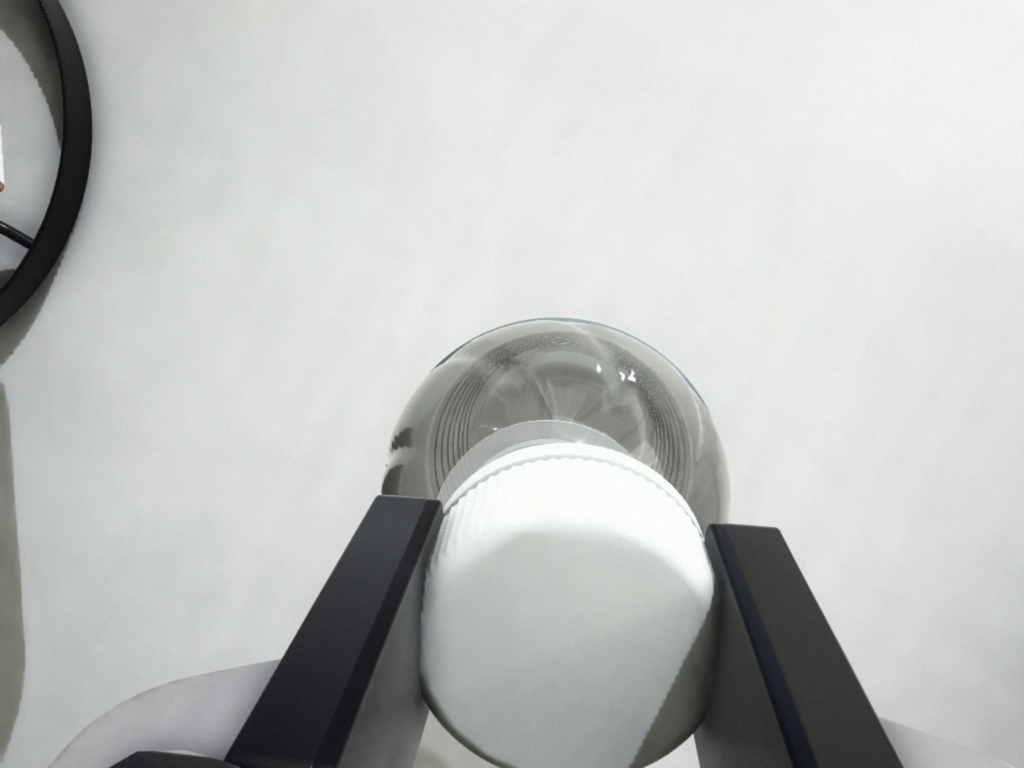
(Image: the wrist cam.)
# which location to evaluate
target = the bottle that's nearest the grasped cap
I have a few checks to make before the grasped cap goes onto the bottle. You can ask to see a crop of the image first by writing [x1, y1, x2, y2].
[280, 228, 820, 768]
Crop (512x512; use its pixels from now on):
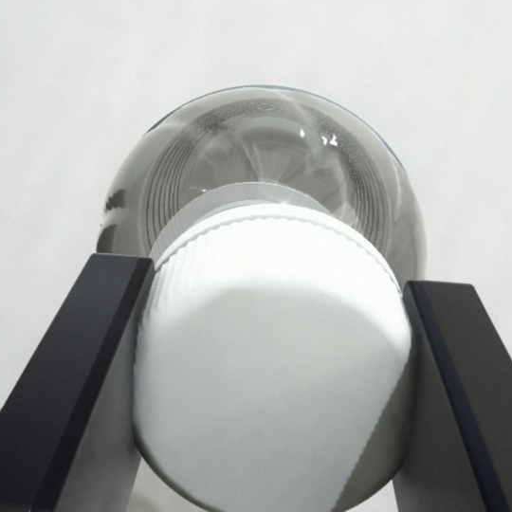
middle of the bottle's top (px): (253, 294)
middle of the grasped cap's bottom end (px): (271, 327)
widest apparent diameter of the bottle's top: 227 px
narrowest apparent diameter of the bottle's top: 221 px
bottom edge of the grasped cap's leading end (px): (270, 440)
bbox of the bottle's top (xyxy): [141, 182, 367, 407]
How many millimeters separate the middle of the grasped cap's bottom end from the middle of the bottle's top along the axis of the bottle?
Unclear when looking along the axis: probably 13 to 24 mm. A look from the side would settle it.
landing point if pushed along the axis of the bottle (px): (271, 291)
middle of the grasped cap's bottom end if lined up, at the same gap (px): (248, 332)
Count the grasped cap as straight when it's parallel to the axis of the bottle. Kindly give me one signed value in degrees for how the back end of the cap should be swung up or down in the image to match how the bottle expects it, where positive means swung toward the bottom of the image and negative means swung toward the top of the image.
-15°
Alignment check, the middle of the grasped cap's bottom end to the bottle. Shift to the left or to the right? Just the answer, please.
left
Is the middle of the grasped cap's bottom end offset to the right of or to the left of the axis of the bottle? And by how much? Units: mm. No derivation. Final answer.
2.5 mm right
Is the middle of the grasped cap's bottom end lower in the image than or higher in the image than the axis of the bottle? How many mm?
0.6 mm higher
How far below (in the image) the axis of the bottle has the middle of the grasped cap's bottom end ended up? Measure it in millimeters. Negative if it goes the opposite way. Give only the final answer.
-0.6
